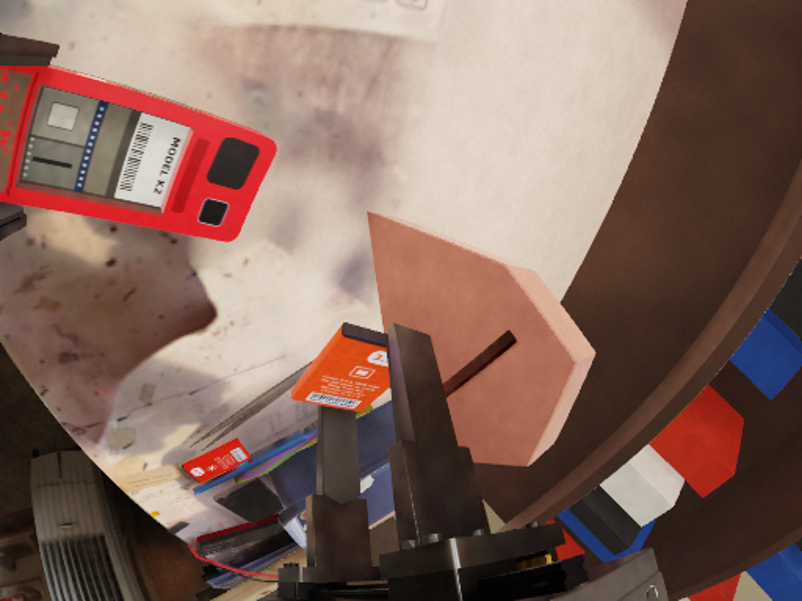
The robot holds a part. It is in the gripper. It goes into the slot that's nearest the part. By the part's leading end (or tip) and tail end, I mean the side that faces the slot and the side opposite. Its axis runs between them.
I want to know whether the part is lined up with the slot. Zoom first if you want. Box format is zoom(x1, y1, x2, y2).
zoom(260, 210, 560, 510)
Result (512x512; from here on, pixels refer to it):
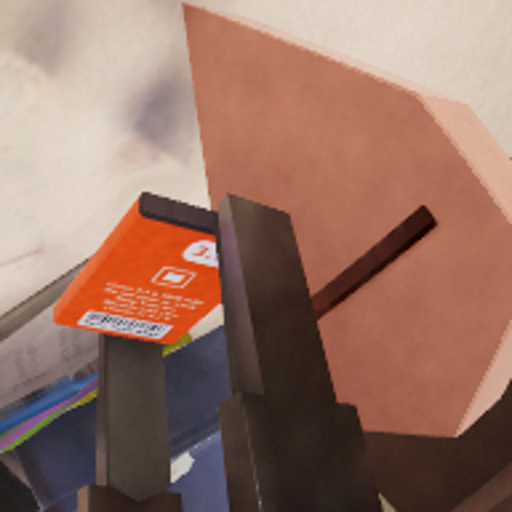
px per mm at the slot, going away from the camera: 3.3
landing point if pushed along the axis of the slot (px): (285, 280)
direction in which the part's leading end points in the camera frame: [0.83, 0.28, 0.49]
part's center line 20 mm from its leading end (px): (147, 278)
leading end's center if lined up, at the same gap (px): (295, 291)
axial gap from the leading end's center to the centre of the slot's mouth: 24.9 mm
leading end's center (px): (221, 293)
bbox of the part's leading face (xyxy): [170, 227, 287, 346]
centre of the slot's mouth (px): (355, 276)
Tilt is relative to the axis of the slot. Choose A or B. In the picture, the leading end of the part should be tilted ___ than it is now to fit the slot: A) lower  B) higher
B
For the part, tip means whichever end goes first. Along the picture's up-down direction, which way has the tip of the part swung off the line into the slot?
Downward
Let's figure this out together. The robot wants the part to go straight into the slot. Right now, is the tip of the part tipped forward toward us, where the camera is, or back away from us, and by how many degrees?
Forward toward us, 12 degrees.
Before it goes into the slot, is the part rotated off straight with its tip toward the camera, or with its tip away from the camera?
It's rotated with its tip toward the camera.
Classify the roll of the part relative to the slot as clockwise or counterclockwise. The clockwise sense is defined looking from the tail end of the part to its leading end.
clockwise
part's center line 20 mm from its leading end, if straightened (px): (158, 306)
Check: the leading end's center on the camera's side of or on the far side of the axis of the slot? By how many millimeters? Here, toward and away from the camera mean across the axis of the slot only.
22.3 mm to the far side
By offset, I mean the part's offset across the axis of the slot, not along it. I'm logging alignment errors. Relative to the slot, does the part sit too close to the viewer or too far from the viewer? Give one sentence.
It sits too far from the viewer.
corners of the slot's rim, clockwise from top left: (284, 318), (424, 202), (438, 224), (295, 337)
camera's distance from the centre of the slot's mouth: 16.0 cm
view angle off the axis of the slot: 33 degrees
